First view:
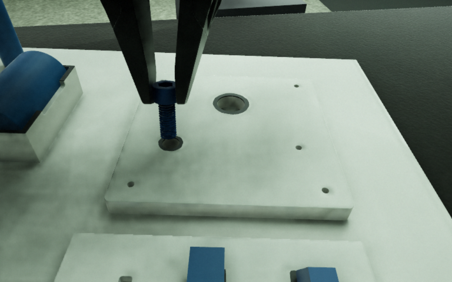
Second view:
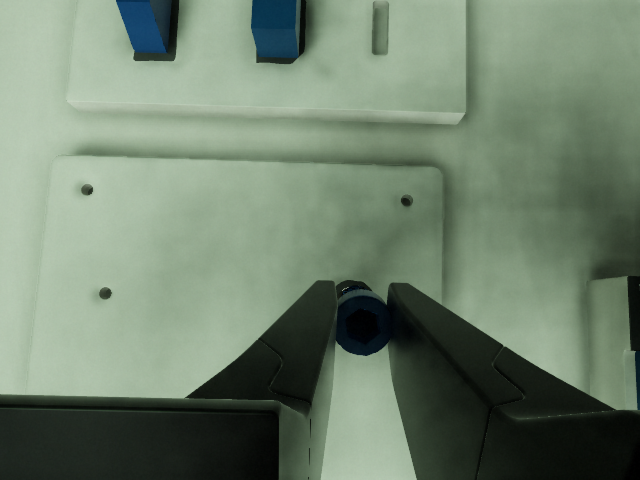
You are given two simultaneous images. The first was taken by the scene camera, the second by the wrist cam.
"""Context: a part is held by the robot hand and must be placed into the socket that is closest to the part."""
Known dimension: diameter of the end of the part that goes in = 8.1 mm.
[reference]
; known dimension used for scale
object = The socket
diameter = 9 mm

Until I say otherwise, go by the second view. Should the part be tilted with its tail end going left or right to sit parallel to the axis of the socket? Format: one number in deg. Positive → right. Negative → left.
0
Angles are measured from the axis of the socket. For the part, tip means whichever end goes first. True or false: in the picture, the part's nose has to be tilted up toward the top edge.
False
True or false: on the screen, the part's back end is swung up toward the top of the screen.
False
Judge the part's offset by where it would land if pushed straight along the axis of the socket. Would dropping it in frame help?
Yes
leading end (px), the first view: (168, 136)
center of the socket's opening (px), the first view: (170, 142)
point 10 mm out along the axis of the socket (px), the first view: (169, 128)
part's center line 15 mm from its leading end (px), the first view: (167, 109)
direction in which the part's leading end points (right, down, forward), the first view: [-0.04, 0.87, 0.50]
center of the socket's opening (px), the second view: (352, 303)
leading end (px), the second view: (355, 300)
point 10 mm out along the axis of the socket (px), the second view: (354, 302)
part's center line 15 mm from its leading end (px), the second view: (359, 312)
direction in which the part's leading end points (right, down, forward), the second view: [0.02, -0.07, 1.00]
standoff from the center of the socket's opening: 5 mm
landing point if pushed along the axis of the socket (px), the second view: (354, 300)
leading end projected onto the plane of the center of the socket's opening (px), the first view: (169, 143)
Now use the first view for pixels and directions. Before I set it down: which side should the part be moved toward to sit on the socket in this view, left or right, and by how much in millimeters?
Right, 1 millimeter
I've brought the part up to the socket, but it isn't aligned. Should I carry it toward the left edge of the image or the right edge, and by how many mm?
The right edge, 1 mm
